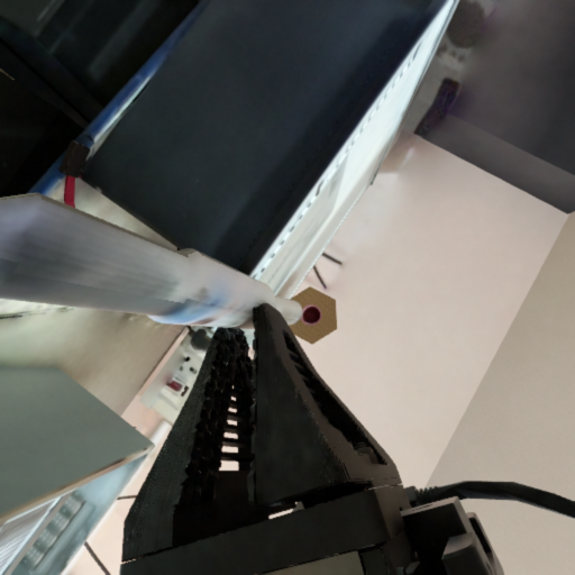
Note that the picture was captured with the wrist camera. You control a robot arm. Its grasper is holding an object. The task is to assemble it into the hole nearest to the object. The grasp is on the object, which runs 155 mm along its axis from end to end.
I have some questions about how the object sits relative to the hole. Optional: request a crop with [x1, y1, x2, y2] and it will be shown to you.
[240, 280, 360, 400]
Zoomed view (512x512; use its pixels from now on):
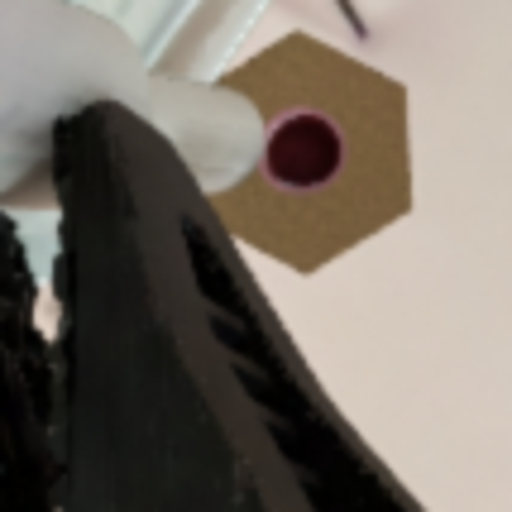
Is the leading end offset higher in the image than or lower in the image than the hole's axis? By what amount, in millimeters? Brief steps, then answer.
Leading end at (211,139), hole at (301,151)
Gap along the axis ≈ 139.3 mm
Pushed straight in, it lands at (273,143)
Its miss has a component of 8.0 px toward the top of the picture
Scale that way ≈ 3.96 px/mm
Offset = 8.0 / 3.96 = 2.0 mm
Answer: higher, 2.0 mm
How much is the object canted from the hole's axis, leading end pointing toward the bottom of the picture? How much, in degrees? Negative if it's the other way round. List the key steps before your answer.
Leading end at (211,139)
50 mm back along its center line: (56,99)
If it were straight, that would be at (160,136)
The difference has a component of 37.6 px toward the top of the picture
At about 8.98 px/mm, that's 37.6 / 8.98 = 4.2 mm
Its rear end leans asin(4.2 / 50) = 5° that way, so its leading end points toward the bottom of the picture
Answer: 5
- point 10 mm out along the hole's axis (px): (299,151)
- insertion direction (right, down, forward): [0.12, 0.09, 0.99]
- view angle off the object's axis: 21°
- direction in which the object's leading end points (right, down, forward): [0.36, 0.17, 0.92]
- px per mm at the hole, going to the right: 4.0
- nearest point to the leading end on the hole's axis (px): (258,153)
